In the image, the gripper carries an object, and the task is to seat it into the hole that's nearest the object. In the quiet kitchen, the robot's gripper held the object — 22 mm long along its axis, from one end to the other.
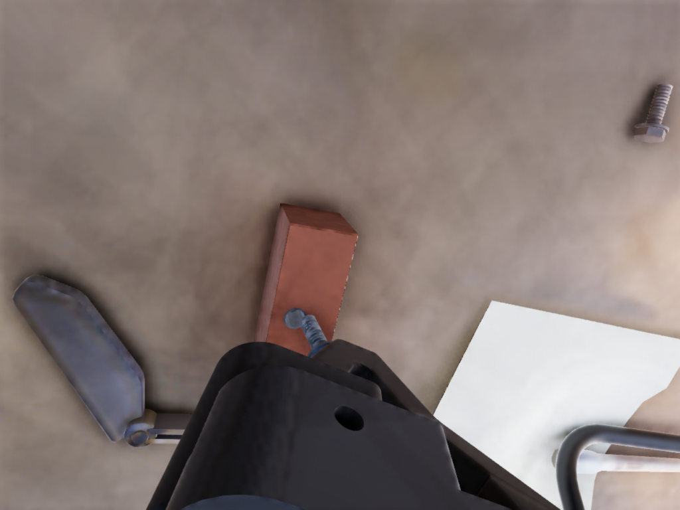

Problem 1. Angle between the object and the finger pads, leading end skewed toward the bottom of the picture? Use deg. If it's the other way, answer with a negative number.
-3
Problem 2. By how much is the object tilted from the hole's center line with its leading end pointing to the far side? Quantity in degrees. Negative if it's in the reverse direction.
-13
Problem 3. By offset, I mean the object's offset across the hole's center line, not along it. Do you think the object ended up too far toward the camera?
No
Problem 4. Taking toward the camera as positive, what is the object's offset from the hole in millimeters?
-1.5 mm
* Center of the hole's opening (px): x=295, y=318
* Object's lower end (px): x=307, y=321
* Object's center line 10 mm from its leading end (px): x=317, y=340
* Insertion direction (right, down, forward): [-0.23, -0.34, 0.91]
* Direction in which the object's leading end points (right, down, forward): [-0.36, -0.50, 0.79]
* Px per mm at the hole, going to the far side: 2.6
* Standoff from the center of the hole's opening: 2.1 mm
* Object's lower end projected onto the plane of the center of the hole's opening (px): x=306, y=318
